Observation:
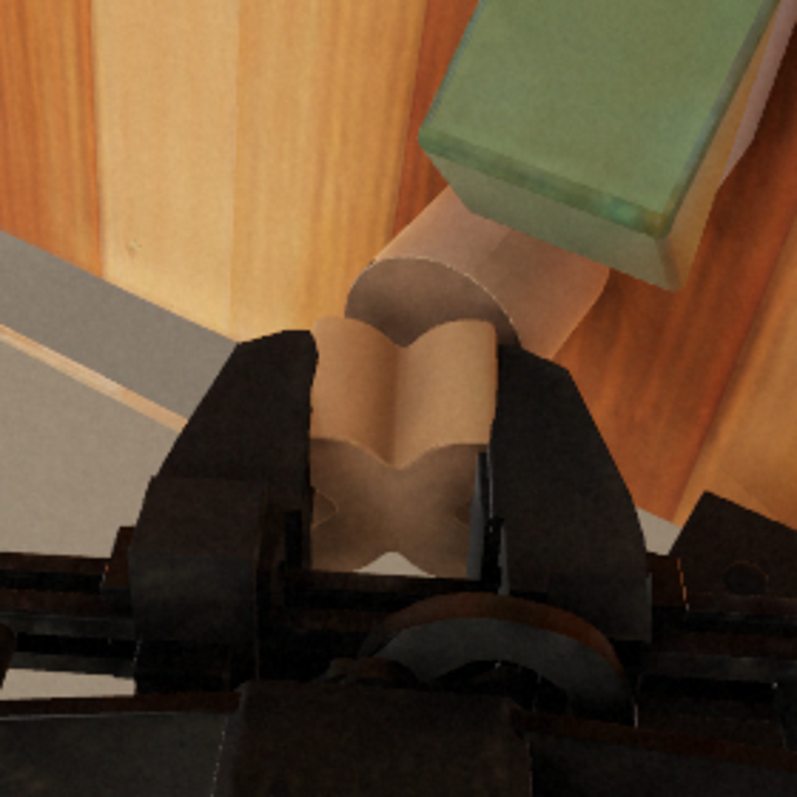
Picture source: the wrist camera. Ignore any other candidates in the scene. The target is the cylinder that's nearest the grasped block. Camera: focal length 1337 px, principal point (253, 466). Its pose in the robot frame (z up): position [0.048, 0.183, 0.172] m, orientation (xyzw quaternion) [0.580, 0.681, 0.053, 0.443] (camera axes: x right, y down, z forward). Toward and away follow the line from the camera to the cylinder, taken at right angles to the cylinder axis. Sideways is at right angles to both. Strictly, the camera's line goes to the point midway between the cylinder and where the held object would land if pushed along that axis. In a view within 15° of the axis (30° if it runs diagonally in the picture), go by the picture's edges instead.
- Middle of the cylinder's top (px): (431, 346)
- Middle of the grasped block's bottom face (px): (401, 389)
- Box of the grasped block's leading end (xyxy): [311, 313, 497, 458]
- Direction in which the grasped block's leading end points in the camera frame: [0.12, -0.66, 0.74]
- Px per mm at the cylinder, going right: 7.1
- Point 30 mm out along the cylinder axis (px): (322, 470)
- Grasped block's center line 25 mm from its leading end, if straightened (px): (308, 496)
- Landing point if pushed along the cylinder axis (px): (427, 359)
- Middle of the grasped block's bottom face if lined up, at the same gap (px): (405, 375)

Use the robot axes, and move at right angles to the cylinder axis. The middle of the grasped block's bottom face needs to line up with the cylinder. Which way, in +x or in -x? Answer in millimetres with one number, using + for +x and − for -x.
-3

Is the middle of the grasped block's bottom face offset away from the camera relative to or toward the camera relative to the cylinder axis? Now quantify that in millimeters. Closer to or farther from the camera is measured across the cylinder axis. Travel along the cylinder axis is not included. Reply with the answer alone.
Away, 2 mm

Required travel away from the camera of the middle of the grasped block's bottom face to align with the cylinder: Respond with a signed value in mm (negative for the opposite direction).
-2

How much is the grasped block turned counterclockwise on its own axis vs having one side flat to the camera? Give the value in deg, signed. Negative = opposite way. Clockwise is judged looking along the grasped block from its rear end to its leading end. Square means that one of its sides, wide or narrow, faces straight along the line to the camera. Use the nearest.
2

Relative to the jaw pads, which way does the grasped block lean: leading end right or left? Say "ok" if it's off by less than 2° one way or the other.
ok

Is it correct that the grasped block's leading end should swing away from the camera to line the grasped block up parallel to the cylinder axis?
No

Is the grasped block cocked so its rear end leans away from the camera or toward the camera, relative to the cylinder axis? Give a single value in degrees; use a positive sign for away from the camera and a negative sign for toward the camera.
-14

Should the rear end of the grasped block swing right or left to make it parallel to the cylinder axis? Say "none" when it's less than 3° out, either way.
Left

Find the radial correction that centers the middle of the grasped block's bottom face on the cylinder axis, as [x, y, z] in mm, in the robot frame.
[-2.5, 0.6, 0.0]

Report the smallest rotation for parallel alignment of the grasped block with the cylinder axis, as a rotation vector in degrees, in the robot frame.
[26, 0, 0]

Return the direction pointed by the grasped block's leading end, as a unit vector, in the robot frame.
[0.01, -0.44, -0.90]
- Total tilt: 26°
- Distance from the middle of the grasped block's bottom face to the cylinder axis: 3 mm
